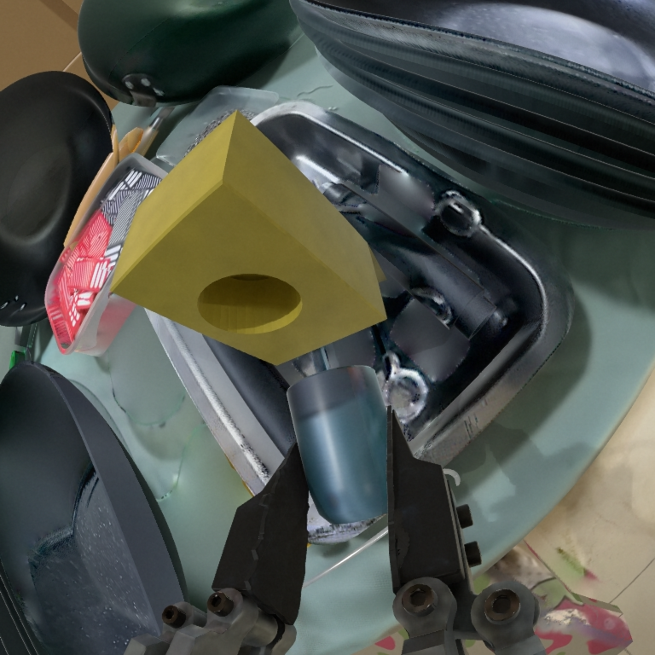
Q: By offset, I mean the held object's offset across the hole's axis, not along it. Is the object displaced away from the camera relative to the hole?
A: Yes
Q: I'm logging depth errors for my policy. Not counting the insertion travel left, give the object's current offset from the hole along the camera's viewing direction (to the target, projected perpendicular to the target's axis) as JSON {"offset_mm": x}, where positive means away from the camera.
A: {"offset_mm": 11.3}
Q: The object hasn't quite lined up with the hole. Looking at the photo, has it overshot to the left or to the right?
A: It has overshot to the right.
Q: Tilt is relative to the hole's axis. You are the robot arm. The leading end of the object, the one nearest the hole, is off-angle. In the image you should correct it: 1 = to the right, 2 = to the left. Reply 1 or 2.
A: 1
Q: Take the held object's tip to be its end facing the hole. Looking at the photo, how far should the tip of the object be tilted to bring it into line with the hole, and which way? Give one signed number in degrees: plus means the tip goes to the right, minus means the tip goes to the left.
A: 7.4°
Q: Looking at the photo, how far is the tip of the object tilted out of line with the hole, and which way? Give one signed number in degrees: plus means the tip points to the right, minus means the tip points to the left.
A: -7.4°
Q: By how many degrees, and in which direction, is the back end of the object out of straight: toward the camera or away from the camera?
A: 4.7°, away from the camera
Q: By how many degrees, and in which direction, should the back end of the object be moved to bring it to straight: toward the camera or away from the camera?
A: 4.7°, toward the camera
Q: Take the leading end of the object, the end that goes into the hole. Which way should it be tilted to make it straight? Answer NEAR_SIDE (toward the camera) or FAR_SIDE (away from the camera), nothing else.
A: FAR_SIDE
